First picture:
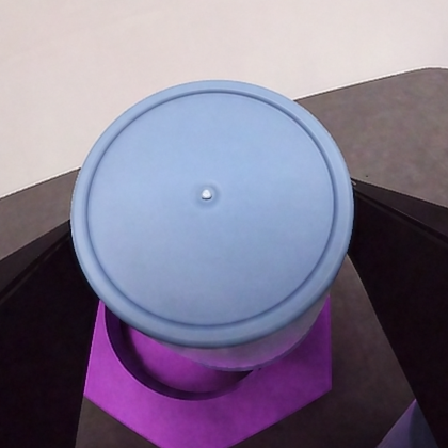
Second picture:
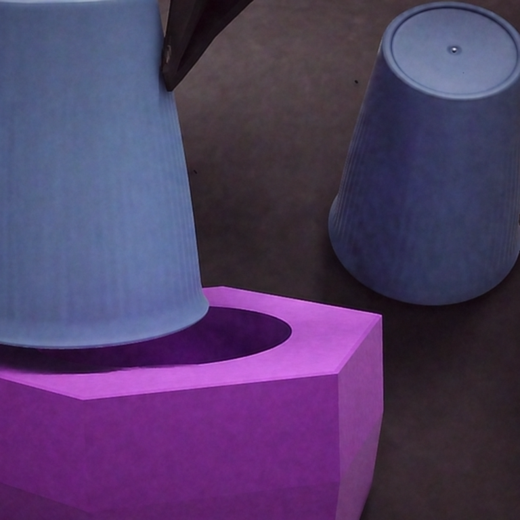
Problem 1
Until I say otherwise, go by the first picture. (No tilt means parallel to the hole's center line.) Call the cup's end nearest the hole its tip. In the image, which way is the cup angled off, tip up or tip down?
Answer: Tip down
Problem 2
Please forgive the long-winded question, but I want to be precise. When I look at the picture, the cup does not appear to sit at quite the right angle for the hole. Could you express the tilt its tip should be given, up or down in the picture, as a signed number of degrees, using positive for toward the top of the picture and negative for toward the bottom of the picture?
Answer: +3°
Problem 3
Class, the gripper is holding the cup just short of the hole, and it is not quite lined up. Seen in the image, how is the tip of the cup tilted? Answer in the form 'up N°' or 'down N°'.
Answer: down 3°
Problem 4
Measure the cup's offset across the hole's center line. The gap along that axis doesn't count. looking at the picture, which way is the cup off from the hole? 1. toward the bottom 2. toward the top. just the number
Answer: 2
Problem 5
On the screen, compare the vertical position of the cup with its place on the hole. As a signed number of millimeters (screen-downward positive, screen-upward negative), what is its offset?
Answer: -15.1 mm
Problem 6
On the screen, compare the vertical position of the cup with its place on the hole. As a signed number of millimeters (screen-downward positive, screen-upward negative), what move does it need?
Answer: +15.1 mm
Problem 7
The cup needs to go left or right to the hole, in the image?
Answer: Left
